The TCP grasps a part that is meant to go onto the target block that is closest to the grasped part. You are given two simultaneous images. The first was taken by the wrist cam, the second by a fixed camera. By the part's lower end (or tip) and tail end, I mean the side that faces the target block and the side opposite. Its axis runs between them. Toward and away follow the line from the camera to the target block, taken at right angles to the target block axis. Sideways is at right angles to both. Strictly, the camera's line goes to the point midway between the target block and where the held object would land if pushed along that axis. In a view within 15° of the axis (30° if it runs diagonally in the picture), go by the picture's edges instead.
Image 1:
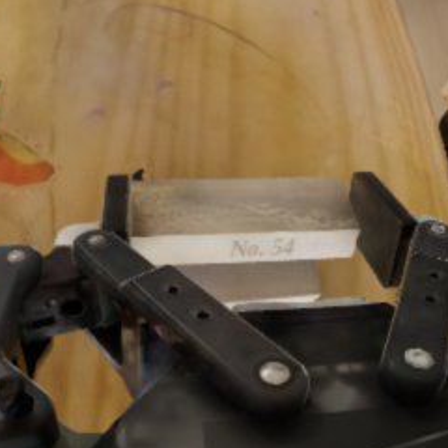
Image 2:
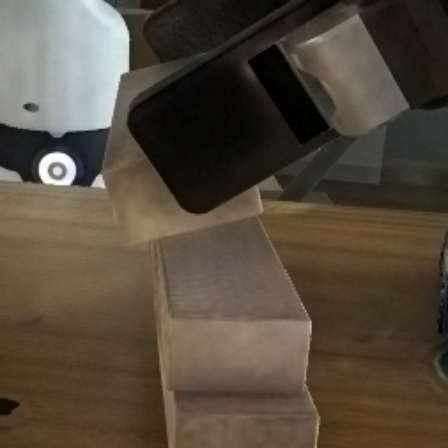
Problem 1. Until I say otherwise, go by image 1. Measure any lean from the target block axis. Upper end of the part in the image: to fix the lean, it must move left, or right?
right

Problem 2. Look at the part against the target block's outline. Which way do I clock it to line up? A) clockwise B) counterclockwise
B

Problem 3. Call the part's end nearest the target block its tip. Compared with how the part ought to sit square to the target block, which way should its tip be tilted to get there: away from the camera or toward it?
Away from the camera

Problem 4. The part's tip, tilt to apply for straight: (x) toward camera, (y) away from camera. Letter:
y

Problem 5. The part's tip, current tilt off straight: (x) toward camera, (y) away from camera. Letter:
x

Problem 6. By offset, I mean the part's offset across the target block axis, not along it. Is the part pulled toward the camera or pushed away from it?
pushed
